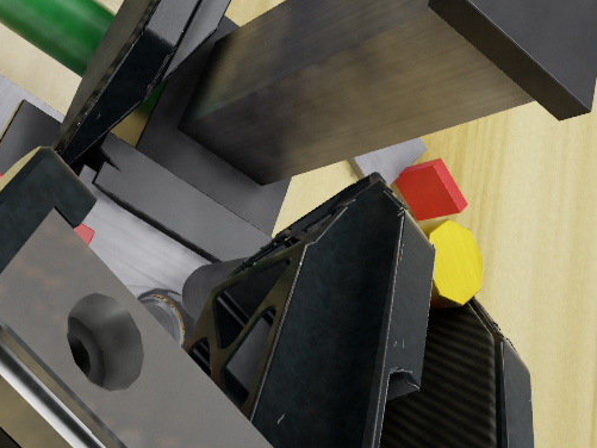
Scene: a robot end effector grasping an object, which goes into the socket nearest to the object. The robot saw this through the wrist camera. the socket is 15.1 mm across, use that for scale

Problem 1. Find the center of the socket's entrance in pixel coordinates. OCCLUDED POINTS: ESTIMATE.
(161, 331)
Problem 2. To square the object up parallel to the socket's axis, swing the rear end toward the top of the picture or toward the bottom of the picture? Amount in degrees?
0 degrees
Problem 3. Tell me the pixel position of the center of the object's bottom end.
(202, 295)
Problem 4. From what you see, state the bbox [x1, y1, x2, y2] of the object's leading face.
[179, 268, 224, 323]
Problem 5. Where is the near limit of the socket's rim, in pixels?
(125, 336)
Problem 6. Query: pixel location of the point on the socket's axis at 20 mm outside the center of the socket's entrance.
(216, 327)
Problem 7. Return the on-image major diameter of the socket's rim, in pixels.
83
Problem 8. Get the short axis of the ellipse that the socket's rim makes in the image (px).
70
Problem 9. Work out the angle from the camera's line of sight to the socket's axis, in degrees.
30
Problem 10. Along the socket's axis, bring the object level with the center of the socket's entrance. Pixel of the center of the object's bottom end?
(192, 297)
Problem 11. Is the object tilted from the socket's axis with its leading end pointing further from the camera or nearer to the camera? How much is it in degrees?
0 degrees
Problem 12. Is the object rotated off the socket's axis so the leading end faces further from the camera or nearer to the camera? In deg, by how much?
0 degrees
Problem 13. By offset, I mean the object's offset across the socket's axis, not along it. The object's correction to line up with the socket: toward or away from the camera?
Toward
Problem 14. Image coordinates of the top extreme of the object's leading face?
(199, 268)
